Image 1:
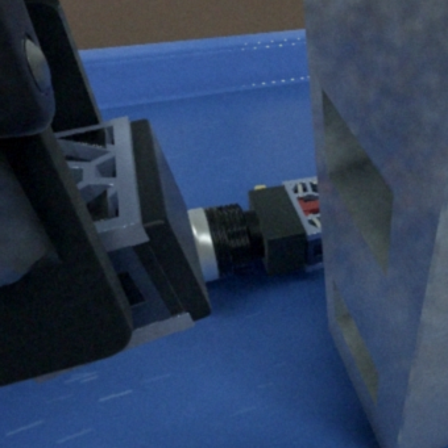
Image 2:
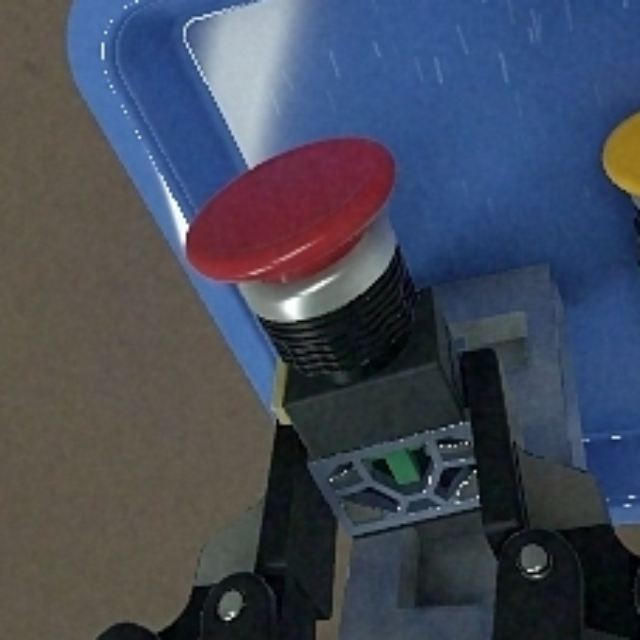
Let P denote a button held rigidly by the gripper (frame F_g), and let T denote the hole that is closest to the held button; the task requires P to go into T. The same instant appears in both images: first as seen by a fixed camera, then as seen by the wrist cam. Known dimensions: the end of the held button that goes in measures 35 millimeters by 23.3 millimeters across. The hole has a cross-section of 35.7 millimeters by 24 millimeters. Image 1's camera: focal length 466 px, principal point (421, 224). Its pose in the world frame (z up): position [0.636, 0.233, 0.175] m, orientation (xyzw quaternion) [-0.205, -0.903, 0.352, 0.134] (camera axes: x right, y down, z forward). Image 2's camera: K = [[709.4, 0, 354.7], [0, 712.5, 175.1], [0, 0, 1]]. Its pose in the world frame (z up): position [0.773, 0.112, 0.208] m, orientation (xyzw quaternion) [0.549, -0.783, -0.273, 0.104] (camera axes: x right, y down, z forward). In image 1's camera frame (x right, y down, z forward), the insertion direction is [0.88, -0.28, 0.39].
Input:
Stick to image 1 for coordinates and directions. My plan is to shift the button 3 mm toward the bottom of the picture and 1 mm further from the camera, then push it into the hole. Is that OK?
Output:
Not yet. Swing the button's back end 2 degrees toward the top of the picture, pivoting on its leading end. Roll it 8 degrees clockwise, as seen from its back end. Then make that move, and slide it straight in.
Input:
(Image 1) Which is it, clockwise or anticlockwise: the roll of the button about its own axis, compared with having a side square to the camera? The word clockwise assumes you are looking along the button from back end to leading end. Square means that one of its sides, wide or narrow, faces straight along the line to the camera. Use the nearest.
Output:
clockwise
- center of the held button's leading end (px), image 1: (179, 210)
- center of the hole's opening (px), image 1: (353, 181)
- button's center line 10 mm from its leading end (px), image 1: (117, 228)
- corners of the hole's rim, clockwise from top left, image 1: (321, 87), (393, 193), (386, 278), (326, 172)
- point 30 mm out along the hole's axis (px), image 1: (202, 220)
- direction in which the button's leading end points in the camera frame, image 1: [0.88, -0.32, 0.35]
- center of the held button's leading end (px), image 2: (428, 480)
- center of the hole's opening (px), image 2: (469, 553)
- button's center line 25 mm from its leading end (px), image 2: (388, 399)
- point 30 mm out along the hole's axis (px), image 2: (429, 478)
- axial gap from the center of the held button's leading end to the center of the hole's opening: 33 mm
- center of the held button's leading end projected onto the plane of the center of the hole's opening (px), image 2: (474, 563)
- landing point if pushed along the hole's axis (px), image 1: (351, 168)
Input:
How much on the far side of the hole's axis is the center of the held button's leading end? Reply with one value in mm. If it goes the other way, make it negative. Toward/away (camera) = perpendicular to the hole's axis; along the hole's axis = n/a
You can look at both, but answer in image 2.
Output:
-3
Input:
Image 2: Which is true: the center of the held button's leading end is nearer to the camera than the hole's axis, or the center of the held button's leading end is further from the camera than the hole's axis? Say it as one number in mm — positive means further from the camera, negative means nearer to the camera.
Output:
-3
